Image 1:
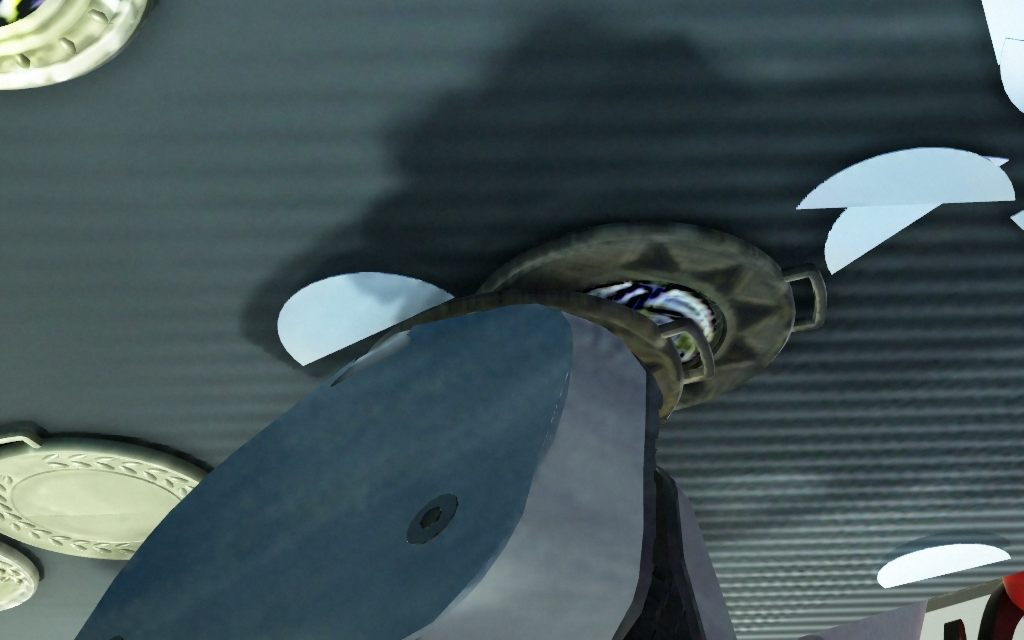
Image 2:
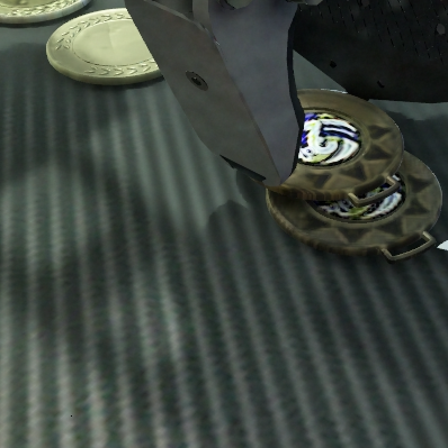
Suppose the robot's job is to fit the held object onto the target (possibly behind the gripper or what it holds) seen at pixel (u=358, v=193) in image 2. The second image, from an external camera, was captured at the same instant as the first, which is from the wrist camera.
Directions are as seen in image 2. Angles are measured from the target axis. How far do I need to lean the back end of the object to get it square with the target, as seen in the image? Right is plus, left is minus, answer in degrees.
-2°
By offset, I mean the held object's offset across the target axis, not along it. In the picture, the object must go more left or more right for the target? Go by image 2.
More right
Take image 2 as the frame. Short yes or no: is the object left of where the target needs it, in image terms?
Yes
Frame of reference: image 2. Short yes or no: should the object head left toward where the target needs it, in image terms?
No
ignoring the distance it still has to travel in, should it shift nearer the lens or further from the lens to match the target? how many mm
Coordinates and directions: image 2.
nearer the lens, 10.7 mm
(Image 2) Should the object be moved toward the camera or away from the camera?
toward the camera
